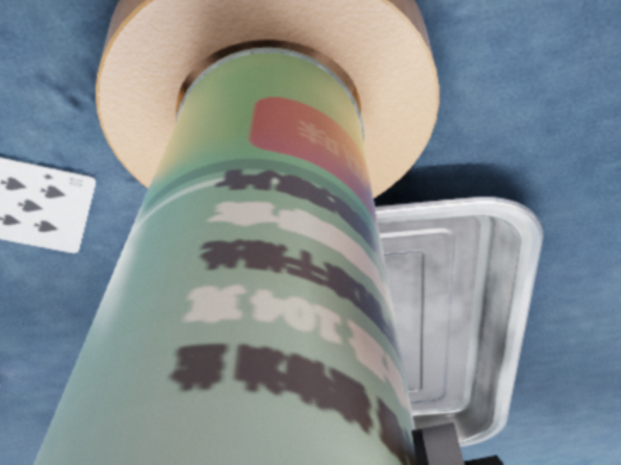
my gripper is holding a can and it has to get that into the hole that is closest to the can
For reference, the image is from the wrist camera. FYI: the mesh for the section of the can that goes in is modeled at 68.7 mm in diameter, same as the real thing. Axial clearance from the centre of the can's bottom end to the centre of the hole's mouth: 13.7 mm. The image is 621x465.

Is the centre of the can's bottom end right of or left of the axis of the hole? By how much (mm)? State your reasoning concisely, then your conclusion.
Leading end at [269, 139], hole at [268, 116]
Gap along the axis ≈ 13.7 mm
Pushed straight in, it lands at [269, 114]
Its miss has a component of 0.6 px right
Scale that way ≈ 2.64 px/mm
Offset = 0.6 / 2.64 = 0.2 mm
Answer: right, 0.2 mm

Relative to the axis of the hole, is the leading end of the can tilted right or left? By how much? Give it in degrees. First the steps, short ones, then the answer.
Leading end at [269, 139]
50 mm back along its center line: [262, 201]
If it were straight, that would be at [269, 245]
The difference has a component of 6.7 px left
At about 3.19 px/mm, that's 6.7 / 3.19 = 2.1 mm
Its tail end leans asin(2.1 / 50) = 2° that way, so its leading end points right
Answer: right, 2 degrees

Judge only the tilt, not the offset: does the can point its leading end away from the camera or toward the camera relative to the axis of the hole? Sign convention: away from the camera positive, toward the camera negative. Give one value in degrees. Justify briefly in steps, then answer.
If it were straight, the can would be seen about 43° from end-on
It's seen about 23° from end-on
Its tail end leans 43 - 23 = 20° toward the camera, so its leading end points away from the camera
Answer: 20
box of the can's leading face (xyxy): [175, 47, 363, 221]
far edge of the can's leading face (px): [268, 221]
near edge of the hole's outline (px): [268, 39]
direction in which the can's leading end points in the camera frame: [0.01, -0.45, 0.89]
